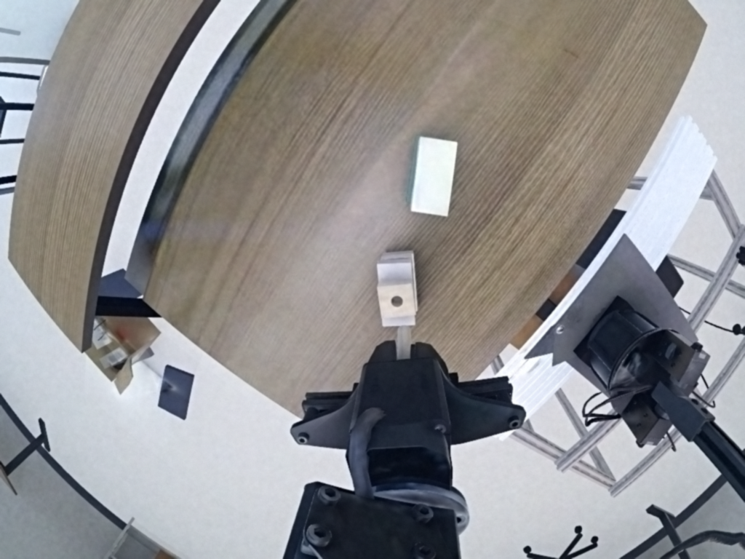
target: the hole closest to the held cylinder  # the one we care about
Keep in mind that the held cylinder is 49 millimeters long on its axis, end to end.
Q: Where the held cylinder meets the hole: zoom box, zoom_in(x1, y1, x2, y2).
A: zoom_in(360, 270, 470, 380)
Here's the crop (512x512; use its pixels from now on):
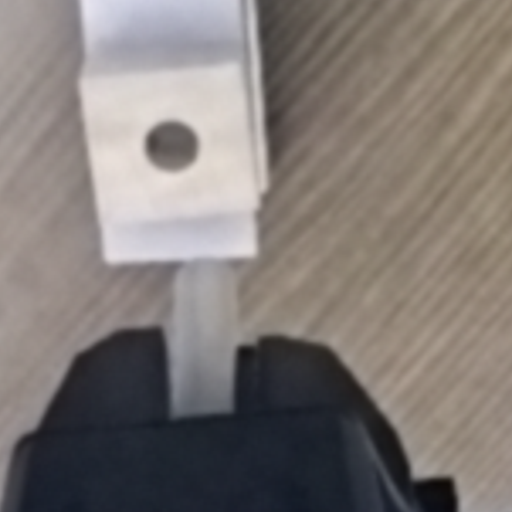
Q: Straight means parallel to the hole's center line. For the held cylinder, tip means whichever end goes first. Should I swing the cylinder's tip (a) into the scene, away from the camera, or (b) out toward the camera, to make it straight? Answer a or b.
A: a
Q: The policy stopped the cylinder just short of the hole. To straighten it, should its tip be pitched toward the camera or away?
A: Its tip should be pitched away from the camera.
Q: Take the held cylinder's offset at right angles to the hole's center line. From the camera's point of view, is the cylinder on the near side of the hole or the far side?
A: The near side.
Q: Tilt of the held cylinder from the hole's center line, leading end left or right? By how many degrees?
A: Left, 2.1 deg
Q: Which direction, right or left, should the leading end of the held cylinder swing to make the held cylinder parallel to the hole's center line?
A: Right
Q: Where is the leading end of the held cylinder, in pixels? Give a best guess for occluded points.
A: [205, 281]
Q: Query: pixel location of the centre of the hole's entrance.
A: [171, 146]
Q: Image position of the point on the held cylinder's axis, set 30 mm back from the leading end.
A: [209, 408]
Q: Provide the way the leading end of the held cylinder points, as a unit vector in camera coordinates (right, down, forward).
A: [0.06, -0.41, 0.91]
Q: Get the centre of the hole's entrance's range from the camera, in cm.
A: 28.0 cm
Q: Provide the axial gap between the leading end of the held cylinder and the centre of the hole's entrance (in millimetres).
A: 60 mm
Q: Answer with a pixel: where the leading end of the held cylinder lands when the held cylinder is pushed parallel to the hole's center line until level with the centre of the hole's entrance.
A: [207, 136]
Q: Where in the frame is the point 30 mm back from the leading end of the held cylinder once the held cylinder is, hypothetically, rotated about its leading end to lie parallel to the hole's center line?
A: [202, 384]
